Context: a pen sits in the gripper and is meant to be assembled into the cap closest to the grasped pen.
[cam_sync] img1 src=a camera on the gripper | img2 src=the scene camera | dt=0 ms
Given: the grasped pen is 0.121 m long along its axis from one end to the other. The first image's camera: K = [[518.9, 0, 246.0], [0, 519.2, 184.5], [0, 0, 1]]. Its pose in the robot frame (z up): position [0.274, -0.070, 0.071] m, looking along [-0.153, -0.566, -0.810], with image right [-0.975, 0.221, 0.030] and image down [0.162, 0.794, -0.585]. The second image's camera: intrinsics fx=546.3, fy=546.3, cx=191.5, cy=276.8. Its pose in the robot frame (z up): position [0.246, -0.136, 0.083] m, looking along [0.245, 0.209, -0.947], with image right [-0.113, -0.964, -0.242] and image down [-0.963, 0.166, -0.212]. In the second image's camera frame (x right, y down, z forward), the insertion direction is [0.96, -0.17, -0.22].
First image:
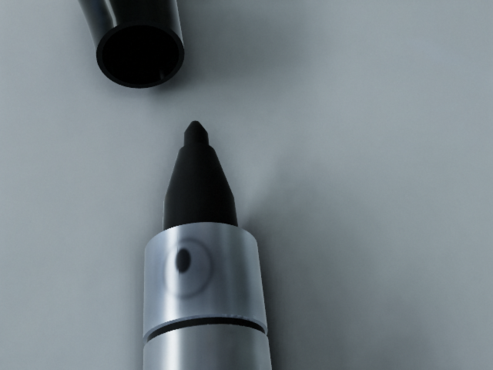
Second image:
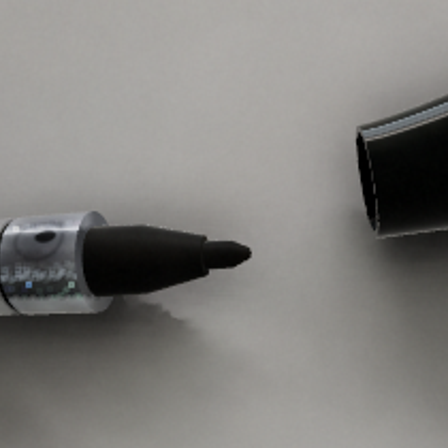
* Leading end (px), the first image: (195, 122)
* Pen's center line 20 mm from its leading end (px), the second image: (121, 260)
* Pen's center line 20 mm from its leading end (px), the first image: (200, 227)
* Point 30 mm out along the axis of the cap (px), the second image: (161, 224)
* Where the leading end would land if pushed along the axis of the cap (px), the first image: (179, 53)
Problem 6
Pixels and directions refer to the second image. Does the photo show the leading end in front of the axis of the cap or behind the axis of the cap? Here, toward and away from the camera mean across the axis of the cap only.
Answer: In front
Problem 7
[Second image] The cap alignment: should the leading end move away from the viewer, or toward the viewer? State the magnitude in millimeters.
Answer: 1.9 mm away
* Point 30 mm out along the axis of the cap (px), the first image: (163, 191)
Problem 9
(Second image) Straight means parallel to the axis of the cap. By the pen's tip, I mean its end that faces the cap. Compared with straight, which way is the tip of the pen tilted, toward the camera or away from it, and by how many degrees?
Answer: Toward the camera, 2°
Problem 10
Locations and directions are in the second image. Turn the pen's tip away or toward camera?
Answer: away
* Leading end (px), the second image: (251, 252)
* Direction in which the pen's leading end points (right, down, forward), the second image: [0.97, -0.05, -0.25]
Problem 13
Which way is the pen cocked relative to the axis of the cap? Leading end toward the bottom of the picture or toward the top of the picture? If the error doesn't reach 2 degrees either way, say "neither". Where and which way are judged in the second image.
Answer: Down
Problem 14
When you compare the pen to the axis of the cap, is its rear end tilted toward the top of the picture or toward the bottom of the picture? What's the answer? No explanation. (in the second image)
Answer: Up
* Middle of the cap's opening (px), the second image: (366, 182)
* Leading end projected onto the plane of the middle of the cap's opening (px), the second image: (376, 230)
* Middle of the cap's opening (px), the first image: (141, 56)
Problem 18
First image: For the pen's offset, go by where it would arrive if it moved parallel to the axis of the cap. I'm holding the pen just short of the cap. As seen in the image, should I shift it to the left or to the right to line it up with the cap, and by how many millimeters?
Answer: To the left, 6.9 mm
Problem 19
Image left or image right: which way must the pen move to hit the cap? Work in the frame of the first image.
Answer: Image left
